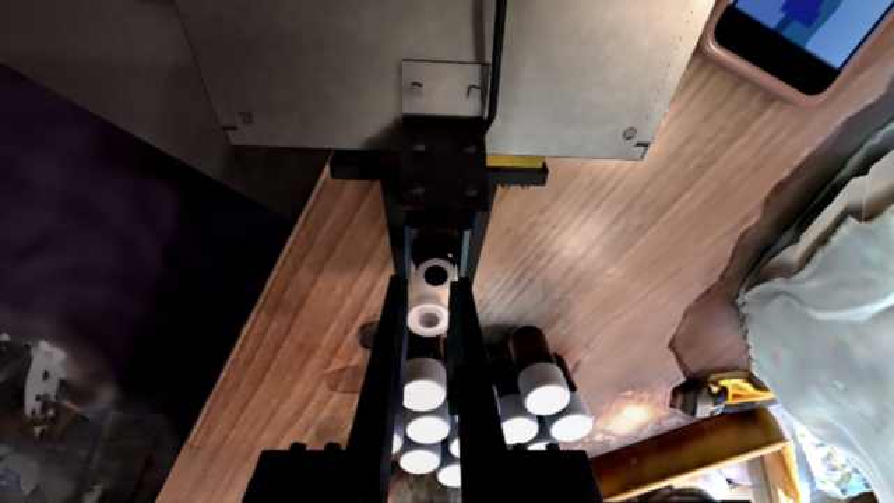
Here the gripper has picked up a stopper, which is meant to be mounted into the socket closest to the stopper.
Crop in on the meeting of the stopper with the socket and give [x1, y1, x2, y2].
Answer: [350, 230, 490, 370]
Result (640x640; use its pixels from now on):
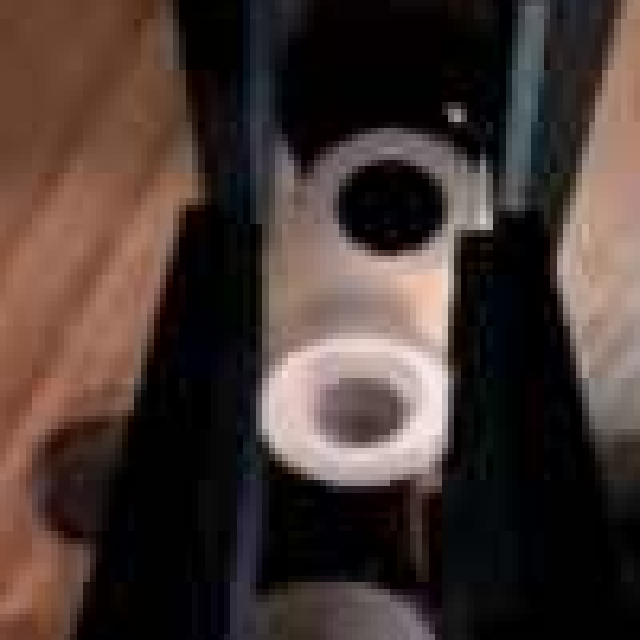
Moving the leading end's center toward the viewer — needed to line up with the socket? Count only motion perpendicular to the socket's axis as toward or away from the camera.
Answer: No
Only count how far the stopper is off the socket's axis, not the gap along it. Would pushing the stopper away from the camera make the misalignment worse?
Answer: No
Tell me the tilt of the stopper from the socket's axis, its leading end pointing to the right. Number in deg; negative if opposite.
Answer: 1
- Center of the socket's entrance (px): x=390, y=208
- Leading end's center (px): x=360, y=318
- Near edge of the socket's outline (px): x=390, y=161
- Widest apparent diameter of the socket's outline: 107 px
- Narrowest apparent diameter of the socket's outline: 89 px
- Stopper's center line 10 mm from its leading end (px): x=358, y=393
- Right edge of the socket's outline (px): x=444, y=207
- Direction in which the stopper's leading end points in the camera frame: [-0.03, -0.53, 0.85]
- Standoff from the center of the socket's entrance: 22.3 mm
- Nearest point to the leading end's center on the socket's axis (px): x=394, y=339
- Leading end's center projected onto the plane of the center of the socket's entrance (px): x=360, y=187
